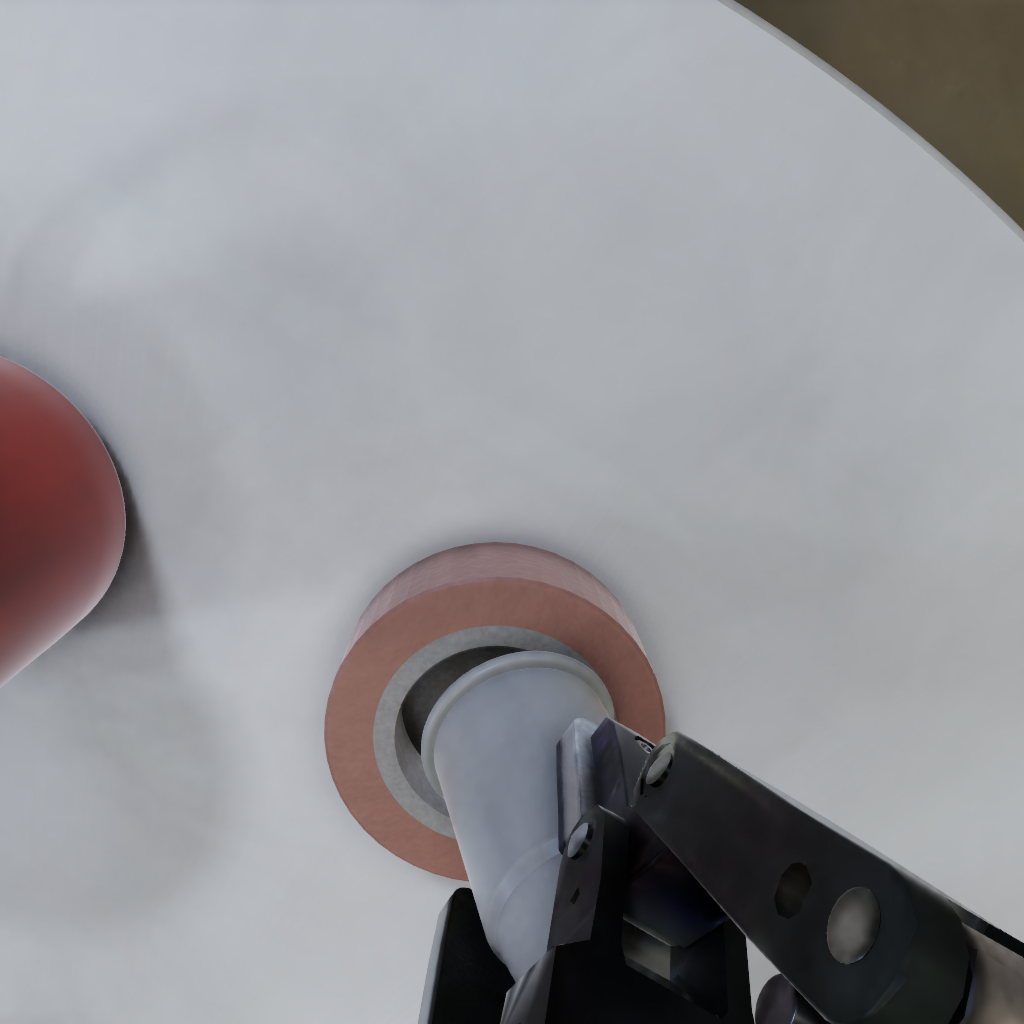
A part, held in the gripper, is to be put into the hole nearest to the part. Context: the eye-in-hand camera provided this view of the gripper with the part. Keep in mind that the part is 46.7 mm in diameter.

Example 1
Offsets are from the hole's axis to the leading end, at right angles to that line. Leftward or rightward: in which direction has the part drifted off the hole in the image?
Rightward
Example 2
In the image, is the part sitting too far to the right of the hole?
Yes
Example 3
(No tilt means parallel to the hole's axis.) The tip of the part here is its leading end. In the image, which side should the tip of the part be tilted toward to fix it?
Right
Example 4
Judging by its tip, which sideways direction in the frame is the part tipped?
Left
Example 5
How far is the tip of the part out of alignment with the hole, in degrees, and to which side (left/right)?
13 degrees, left
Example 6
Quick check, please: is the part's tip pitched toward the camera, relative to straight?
Yes
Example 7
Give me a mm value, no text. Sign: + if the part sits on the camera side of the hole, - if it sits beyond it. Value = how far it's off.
6
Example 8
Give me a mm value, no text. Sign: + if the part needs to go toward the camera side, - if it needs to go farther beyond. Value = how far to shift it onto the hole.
-6
